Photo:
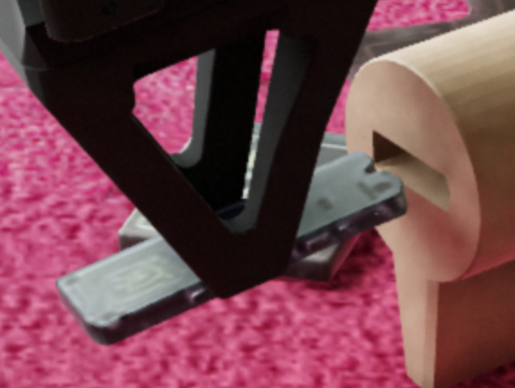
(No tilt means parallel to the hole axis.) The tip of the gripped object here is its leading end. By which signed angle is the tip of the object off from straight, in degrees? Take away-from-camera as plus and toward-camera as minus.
-15.4°
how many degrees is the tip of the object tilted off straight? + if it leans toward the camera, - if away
+15.4°
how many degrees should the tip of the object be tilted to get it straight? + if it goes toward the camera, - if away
-15.4°
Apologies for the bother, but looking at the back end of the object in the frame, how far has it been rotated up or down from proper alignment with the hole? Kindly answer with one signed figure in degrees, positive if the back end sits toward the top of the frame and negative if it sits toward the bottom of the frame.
-3.6°
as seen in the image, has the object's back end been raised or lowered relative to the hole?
it's been lowered.
